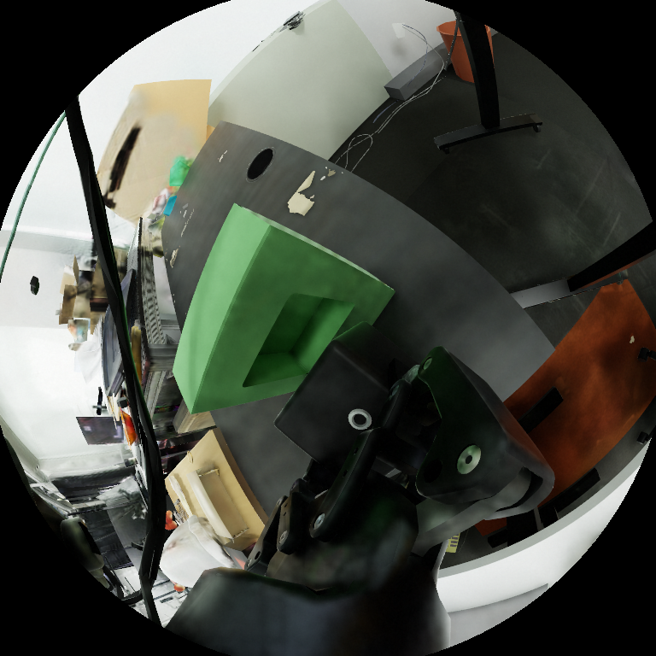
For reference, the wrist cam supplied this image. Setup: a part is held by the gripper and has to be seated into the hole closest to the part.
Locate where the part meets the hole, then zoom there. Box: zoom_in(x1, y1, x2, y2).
zoom_in(190, 230, 420, 460)
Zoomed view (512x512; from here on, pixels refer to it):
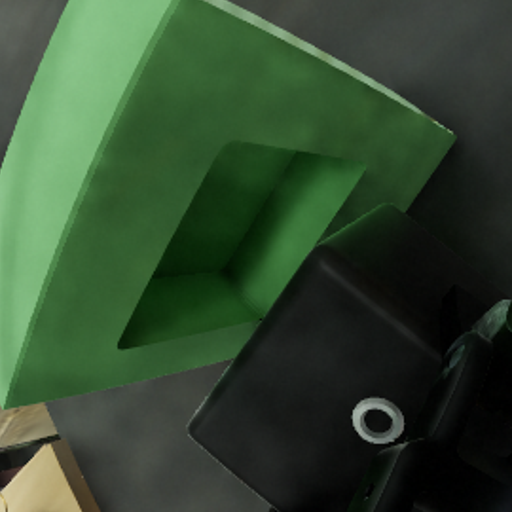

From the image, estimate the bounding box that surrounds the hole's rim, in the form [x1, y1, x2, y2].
[114, 129, 368, 350]

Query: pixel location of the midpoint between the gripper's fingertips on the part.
[391, 394]

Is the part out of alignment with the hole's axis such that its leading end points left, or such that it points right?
left

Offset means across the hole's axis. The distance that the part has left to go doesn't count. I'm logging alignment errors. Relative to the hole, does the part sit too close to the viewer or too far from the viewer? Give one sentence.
It sits too far from the viewer.

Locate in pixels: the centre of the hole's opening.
[250, 251]

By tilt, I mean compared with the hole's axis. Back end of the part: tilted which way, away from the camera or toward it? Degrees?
Away from the camera, 15°

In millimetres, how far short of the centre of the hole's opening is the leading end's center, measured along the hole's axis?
20.8 mm

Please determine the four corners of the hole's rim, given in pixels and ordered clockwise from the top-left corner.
[231, 129], [368, 164], [261, 322], [114, 350]

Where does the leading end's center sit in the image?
[291, 306]

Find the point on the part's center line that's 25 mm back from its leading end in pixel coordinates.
[354, 356]

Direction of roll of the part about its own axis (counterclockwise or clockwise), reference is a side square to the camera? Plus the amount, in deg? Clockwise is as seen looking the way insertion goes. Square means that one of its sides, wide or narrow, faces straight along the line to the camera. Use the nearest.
28° counterclockwise

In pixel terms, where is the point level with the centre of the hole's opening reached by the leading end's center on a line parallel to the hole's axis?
[251, 263]

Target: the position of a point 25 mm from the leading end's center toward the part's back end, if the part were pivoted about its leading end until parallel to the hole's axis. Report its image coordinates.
[346, 362]

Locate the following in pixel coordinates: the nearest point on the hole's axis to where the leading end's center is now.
[291, 294]

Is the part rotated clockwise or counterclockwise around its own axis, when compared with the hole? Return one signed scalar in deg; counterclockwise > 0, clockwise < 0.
0
